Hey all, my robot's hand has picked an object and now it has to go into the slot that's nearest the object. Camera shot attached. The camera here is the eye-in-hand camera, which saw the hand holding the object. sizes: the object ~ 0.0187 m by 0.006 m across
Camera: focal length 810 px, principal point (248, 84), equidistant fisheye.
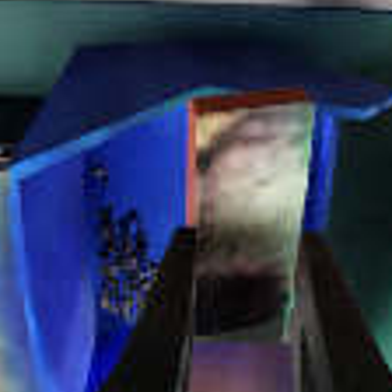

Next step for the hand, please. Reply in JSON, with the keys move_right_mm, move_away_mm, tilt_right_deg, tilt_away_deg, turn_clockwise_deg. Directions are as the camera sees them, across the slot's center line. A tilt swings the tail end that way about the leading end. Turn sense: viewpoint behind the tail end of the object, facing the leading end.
{"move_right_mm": 0.1, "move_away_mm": -0.2, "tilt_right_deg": 1, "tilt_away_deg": 1, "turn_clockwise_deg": 15}

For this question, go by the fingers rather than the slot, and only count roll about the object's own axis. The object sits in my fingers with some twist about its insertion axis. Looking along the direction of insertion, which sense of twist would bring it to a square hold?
Clockwise
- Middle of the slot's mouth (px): (237, 328)
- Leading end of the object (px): (238, 319)
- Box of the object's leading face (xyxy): [185, 300, 291, 340]
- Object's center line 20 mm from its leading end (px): (243, 237)
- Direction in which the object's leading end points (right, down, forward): [-0.05, 0.87, 0.49]
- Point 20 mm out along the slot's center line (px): (245, 247)
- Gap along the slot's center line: 2 mm
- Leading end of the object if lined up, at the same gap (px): (238, 320)
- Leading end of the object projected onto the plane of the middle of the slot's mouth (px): (237, 327)
